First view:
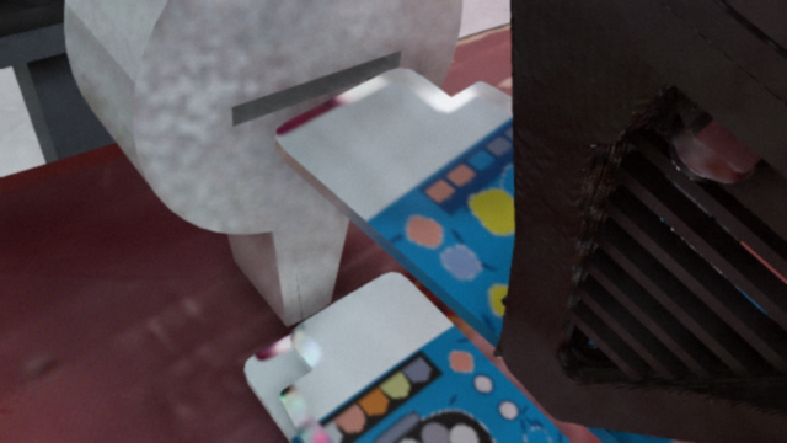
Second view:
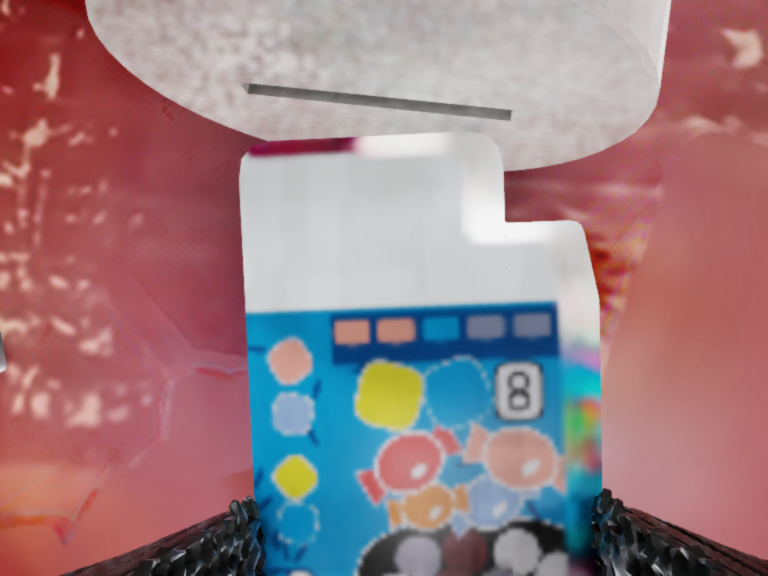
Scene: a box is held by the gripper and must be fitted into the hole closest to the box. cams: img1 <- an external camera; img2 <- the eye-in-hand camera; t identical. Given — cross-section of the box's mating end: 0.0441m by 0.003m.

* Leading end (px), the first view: x=338, y=99
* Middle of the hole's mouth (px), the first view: x=322, y=85
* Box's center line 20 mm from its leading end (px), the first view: x=404, y=152
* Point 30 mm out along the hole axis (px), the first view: x=407, y=160
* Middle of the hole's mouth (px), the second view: x=373, y=101
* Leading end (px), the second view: x=367, y=137
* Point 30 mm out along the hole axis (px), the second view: x=347, y=277
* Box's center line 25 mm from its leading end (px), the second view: x=373, y=286
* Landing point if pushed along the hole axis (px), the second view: x=372, y=100
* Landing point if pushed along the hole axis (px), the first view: x=322, y=85

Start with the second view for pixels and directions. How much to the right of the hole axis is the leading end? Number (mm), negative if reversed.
0

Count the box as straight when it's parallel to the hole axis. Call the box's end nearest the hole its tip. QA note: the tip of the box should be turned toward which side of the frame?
Right

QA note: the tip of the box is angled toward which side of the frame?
Left

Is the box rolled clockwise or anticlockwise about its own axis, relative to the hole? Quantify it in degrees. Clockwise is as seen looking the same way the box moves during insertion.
2° clockwise
